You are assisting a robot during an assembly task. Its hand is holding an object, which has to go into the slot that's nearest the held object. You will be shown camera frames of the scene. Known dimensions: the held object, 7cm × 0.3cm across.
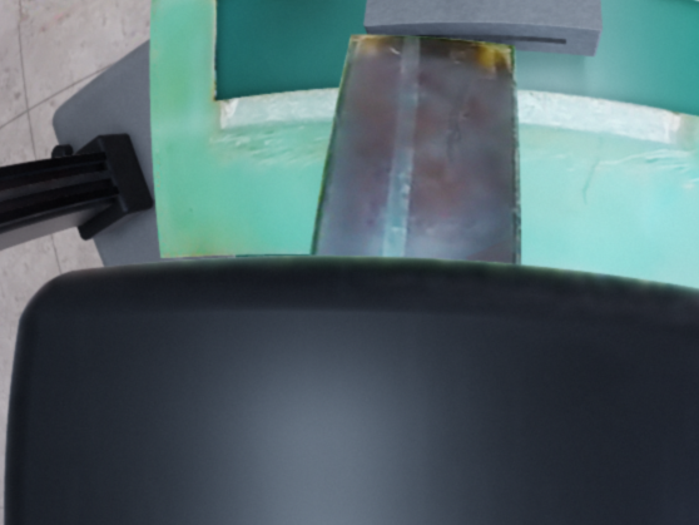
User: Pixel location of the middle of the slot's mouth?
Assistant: [482, 37]

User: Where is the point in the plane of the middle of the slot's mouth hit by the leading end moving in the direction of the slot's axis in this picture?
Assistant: [433, 38]

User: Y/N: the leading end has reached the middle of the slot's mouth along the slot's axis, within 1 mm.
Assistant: Yes

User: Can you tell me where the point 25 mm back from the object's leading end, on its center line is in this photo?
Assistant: [430, 75]

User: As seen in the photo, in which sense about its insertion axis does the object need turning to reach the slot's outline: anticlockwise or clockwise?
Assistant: anticlockwise

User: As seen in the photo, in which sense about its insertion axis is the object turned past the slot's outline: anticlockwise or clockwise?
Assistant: clockwise

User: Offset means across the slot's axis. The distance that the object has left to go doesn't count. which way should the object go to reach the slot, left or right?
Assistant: right

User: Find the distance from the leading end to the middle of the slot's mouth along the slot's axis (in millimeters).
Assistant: 0.7 mm

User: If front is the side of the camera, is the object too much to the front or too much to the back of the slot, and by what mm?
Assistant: Too much to the back, 3.1 mm.

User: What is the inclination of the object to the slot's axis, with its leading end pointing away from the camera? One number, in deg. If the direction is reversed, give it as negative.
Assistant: 17

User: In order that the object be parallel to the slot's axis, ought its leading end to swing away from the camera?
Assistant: No

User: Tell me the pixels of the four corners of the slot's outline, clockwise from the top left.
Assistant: [398, 36], [566, 39], [565, 44], [399, 40]

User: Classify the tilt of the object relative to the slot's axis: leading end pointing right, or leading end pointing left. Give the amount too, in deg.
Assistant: 0°
